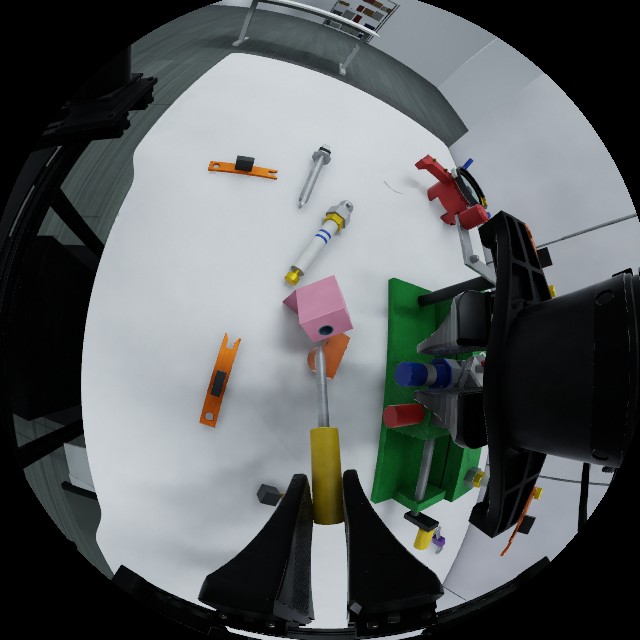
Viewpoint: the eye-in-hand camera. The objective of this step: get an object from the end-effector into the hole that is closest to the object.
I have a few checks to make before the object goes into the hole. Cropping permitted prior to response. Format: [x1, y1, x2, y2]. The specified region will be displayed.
[270, 310, 370, 410]
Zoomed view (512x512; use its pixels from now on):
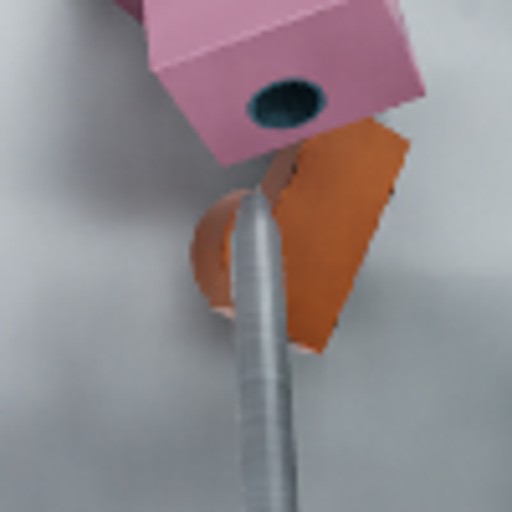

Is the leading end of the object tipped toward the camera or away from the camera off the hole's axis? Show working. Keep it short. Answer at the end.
If it were straight, the object would be seen about 55° from end-on
It's seen about 59° from end-on
Its back end leans 59 - 55 = 4° away from the camera, so its leading end points toward the camera
Answer: toward

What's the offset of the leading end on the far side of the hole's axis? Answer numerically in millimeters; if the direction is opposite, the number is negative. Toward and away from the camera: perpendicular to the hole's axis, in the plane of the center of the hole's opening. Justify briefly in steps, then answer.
Leading end at (253, 194), hole at (286, 104)
Gap along the axis ≈ 9.3 mm
Pushed straight in, it lands at (243, 135)
Its miss has a component of 21.5 px away from the camera
Scale that way ≈ 4.94 px/mm
Offset = 21.5 / 4.94 = 4.4 mm
Answer: +4.4

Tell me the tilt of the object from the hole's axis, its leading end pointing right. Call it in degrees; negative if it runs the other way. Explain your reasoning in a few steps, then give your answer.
Leading end at (253, 194)
30 mm back along its center line: (266, 426)
If it were straight, that would be at (292, 417)
The difference has a component of 28.3 px left
At about 9.22 px/mm, that's 28.3 / 9.22 = 3.1 mm
Its back end leans asin(3.1 / 30) = 6° that way, so its leading end points right
Answer: +6

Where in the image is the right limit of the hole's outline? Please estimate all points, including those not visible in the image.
(320, 98)

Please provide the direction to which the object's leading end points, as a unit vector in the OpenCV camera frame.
[-0.05, -0.79, 0.62]

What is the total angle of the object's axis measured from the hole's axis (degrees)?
7
